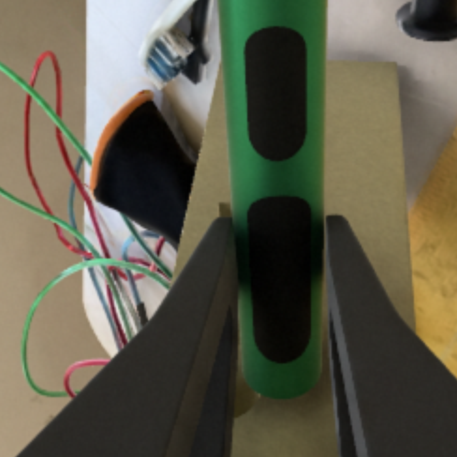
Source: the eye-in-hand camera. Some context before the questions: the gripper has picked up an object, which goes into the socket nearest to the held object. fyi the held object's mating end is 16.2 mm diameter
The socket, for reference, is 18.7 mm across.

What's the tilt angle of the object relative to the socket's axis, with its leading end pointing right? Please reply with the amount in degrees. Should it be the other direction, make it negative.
0

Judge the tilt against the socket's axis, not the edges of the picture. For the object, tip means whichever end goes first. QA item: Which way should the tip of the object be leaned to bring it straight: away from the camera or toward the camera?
The tip should be leaned 5° away from the camera.

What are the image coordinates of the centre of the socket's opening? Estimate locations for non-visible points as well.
(218, 380)

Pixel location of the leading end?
(282, 369)

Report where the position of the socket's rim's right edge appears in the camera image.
(264, 376)

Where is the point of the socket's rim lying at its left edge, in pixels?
(172, 384)

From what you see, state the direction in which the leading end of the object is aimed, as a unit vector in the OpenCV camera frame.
[0.02, 0.82, 0.57]

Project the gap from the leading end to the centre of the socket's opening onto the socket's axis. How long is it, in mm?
3.1 mm

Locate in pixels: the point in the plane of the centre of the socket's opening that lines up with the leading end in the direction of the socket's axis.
(282, 378)

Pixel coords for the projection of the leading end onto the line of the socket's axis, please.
(217, 371)
